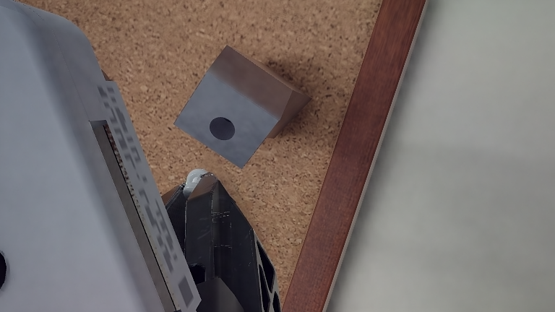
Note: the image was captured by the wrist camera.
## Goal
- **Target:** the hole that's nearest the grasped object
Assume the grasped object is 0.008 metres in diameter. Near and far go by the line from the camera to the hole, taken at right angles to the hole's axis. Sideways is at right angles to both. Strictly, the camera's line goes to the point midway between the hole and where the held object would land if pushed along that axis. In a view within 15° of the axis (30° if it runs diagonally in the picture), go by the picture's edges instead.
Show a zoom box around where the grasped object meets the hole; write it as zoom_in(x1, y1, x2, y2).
zoom_in(170, 100, 290, 220)
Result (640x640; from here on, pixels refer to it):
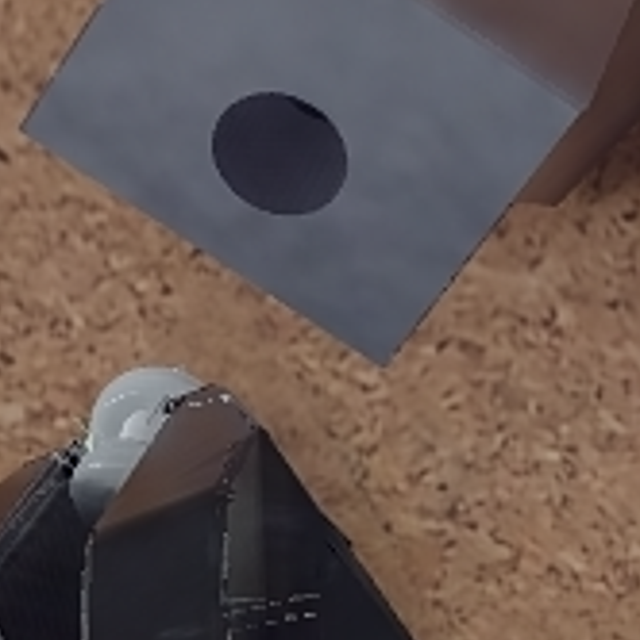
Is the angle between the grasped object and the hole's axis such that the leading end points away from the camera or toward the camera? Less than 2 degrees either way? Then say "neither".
away
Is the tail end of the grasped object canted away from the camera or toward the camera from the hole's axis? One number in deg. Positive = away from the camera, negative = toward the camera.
-17
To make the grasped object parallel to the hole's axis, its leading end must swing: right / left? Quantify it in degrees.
right, 3 degrees
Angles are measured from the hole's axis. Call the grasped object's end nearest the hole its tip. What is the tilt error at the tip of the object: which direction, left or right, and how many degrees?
Left, 3°
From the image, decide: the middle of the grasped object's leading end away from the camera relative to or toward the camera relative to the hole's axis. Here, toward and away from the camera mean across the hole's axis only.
toward
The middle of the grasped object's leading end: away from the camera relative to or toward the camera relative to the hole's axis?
toward
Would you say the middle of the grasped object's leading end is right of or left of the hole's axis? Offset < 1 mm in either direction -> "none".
right
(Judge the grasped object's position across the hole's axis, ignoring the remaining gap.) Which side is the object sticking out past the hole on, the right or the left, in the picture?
right
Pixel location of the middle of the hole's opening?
[279, 154]
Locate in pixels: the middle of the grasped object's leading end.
[182, 364]
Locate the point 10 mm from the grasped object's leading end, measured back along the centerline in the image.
[161, 418]
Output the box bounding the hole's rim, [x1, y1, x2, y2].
[212, 92, 347, 215]
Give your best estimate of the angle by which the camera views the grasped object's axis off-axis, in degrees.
21 degrees
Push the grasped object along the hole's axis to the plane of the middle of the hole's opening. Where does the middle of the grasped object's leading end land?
[302, 156]
